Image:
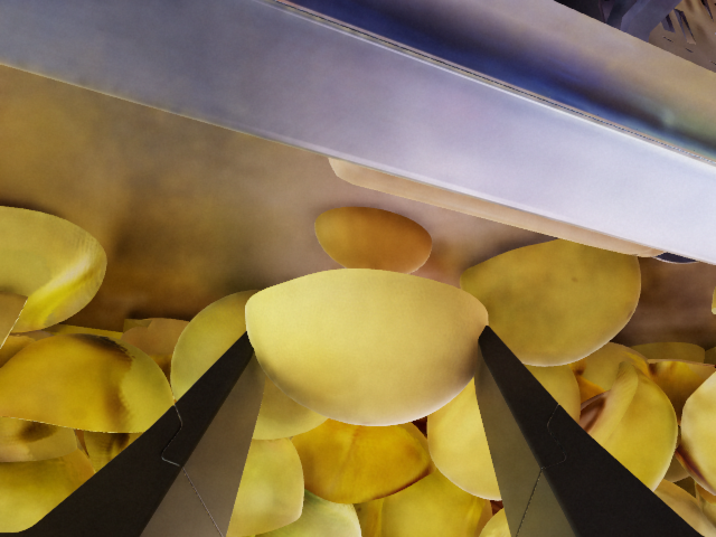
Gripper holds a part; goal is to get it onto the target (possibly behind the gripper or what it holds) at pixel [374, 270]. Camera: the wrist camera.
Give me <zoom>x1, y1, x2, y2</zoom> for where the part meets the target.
<zoom>180, 170, 530, 520</zoom>
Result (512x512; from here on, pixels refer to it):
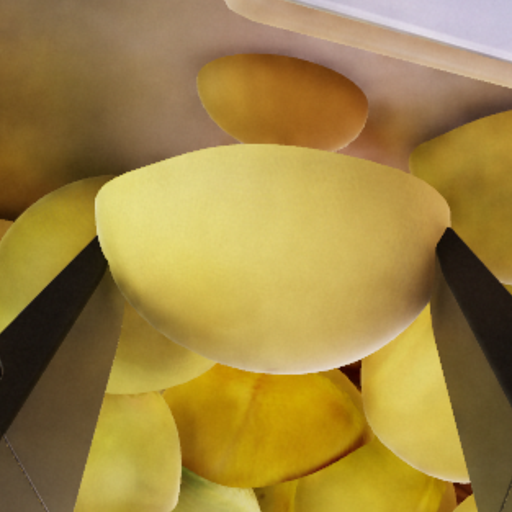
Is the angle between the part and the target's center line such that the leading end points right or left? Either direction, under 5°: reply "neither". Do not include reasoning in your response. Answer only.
neither
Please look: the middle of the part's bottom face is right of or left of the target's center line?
Left
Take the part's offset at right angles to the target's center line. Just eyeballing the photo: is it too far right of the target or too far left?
It's too far left.
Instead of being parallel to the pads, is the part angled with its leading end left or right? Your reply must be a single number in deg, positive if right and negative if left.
-2
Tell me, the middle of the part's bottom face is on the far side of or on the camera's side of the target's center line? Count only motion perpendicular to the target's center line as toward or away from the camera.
Camera's side
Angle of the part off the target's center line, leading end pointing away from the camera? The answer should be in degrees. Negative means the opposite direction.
-2
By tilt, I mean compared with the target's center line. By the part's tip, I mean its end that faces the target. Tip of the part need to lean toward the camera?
No
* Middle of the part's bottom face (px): (276, 217)
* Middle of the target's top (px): (283, 146)
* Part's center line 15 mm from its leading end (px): (278, 292)
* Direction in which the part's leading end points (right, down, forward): [-0.01, -0.89, 0.45]
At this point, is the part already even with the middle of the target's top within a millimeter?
No
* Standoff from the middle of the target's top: 20.2 mm
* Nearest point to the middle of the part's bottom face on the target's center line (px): (284, 233)
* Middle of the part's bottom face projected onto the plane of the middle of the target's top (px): (275, 127)
